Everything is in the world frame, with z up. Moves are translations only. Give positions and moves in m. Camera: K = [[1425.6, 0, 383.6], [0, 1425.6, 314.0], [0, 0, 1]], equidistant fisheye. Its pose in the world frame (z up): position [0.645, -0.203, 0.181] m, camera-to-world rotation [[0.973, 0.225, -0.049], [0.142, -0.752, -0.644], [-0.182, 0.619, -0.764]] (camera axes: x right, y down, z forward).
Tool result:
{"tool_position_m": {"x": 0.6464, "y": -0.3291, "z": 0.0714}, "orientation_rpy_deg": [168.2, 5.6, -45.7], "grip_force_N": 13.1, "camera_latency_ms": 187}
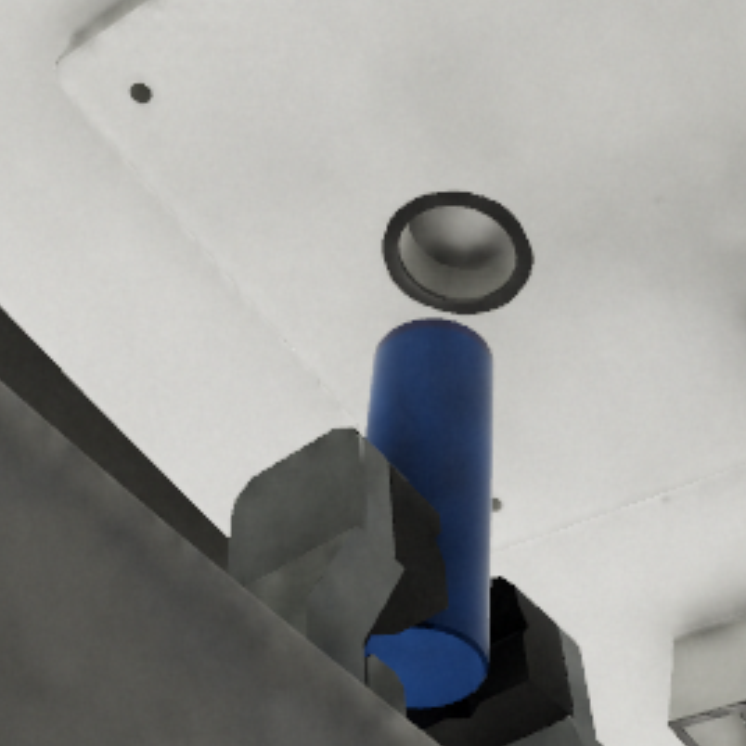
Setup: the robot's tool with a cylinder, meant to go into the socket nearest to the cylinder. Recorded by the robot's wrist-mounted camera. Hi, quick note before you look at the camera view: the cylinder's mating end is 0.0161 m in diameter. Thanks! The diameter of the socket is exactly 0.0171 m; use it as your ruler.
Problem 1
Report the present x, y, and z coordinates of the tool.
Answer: {"x": 0.6464, "y": -0.3291, "z": 0.0714}
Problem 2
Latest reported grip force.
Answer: 13.1 N
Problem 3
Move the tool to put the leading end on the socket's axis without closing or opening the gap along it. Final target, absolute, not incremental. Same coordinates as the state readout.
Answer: {"x": 0.6461, "y": -0.3273, "z": 0.0714}
